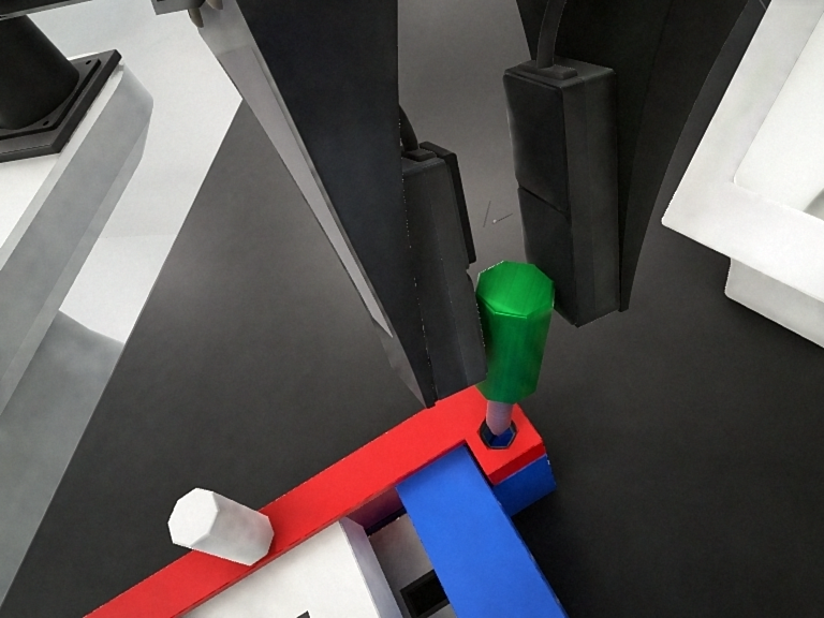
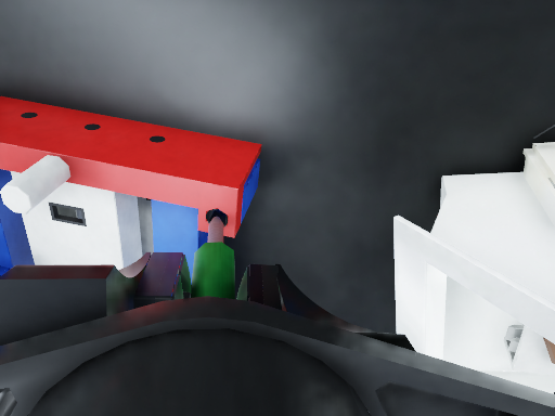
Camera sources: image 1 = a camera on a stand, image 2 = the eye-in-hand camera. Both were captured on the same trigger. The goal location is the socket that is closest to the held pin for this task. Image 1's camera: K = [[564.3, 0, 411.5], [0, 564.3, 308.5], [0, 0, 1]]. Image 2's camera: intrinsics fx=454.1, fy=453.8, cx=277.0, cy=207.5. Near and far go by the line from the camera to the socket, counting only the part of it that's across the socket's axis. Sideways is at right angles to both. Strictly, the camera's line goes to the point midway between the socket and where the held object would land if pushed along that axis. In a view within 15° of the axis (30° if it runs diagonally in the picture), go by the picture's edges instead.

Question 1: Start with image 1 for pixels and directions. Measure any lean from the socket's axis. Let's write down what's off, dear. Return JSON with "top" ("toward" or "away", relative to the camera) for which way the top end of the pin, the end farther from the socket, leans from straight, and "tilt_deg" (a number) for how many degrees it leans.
{"top": "away", "tilt_deg": 3}

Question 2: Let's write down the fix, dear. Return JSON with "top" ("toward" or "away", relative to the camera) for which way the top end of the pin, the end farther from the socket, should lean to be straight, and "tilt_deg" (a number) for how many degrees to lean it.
{"top": "toward", "tilt_deg": 3}

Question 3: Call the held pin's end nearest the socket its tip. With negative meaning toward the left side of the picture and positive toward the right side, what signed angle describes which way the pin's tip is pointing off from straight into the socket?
-15°
